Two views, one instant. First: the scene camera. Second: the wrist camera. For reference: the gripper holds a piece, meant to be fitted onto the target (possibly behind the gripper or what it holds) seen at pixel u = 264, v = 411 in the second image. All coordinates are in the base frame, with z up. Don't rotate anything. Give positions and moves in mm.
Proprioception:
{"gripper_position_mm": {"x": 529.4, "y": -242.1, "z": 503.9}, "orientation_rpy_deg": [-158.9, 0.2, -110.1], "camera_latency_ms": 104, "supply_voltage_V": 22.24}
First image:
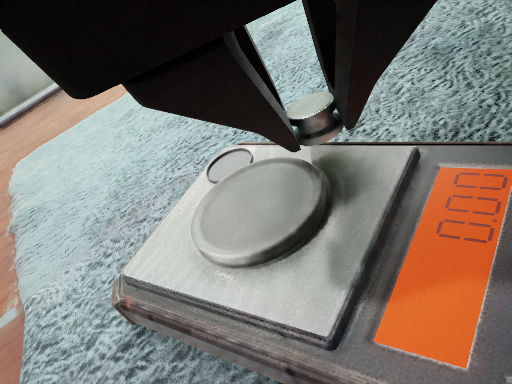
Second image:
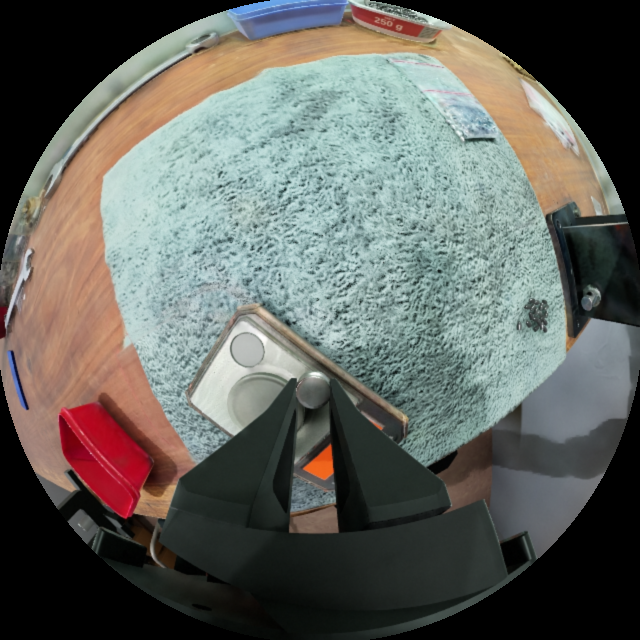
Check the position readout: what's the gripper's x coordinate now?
529.4 mm
